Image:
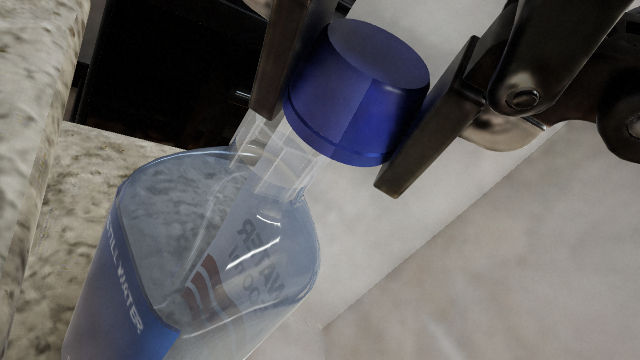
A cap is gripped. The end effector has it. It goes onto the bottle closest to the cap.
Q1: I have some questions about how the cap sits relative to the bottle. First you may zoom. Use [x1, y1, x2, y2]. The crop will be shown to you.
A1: [170, 20, 420, 270]
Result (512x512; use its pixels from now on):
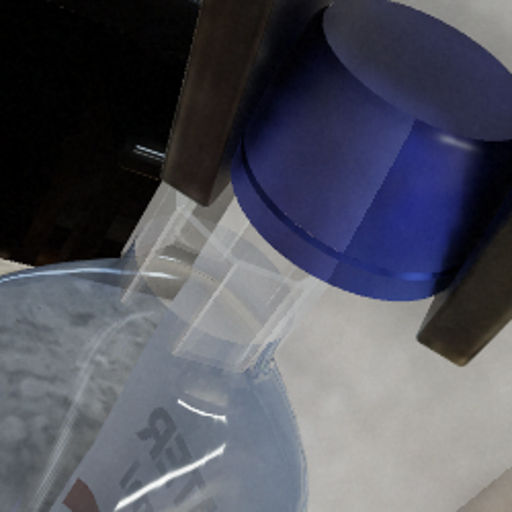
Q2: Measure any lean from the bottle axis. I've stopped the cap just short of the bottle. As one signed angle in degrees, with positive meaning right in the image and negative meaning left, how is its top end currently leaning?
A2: -7°
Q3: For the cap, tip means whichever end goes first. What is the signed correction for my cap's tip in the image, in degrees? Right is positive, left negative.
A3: -7°
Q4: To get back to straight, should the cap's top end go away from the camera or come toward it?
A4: Away
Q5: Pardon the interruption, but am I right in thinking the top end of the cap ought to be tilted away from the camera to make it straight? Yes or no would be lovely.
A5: Yes
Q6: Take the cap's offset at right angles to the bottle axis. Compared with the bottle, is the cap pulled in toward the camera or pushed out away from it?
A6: Pulled in
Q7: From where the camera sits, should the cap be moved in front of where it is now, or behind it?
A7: behind
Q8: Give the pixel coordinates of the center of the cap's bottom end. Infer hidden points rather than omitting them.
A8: (348, 211)
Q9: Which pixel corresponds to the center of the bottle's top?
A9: (258, 216)
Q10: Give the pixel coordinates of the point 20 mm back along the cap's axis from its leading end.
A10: (423, 76)
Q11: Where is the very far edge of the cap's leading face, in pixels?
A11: (381, 155)
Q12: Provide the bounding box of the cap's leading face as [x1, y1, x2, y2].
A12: [228, 129, 460, 307]
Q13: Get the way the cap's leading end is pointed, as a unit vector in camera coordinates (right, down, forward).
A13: [-0.37, 0.63, 0.68]
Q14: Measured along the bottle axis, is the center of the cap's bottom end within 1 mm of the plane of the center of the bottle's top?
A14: No
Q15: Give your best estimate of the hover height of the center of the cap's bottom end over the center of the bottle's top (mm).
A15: 9.4 mm
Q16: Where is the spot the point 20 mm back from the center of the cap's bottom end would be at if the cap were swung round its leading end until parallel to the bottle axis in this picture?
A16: (447, 80)
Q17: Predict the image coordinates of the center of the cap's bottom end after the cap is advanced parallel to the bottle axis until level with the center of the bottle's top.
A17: (308, 263)
